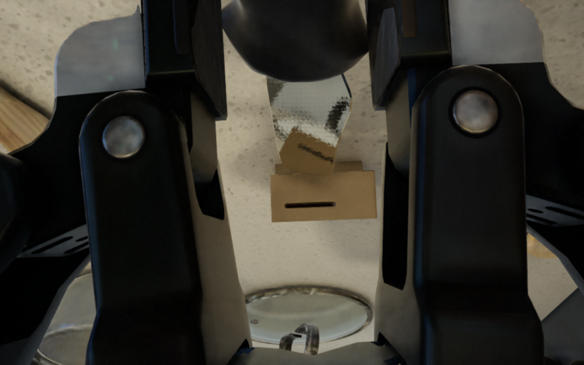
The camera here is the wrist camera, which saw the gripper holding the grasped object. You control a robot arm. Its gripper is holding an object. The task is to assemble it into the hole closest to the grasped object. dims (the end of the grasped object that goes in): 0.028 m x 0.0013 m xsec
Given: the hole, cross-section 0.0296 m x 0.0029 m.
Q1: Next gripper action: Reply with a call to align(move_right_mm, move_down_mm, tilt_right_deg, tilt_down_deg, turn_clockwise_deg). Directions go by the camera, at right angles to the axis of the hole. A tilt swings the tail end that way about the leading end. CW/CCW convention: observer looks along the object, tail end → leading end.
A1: align(1.6, 17.1, 2, 7, -14)
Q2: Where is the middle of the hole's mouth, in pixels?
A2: (310, 204)
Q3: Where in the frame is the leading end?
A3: (307, 174)
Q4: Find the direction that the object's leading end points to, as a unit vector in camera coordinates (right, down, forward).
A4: [0.05, 0.20, 0.98]
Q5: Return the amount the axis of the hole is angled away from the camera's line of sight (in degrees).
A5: 2 deg
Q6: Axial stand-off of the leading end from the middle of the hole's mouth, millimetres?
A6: Hard to tell when looking along the axis: probably 0 to 16 mm. A side view would help.
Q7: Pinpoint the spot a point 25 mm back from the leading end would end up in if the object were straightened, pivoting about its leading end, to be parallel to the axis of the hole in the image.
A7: (307, 169)
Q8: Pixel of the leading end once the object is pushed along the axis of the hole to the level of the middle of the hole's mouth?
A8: (307, 175)
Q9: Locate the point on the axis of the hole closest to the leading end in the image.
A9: (310, 204)
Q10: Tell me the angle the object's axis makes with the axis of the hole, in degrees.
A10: 7 deg
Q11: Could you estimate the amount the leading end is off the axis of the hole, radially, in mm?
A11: 17.2 mm
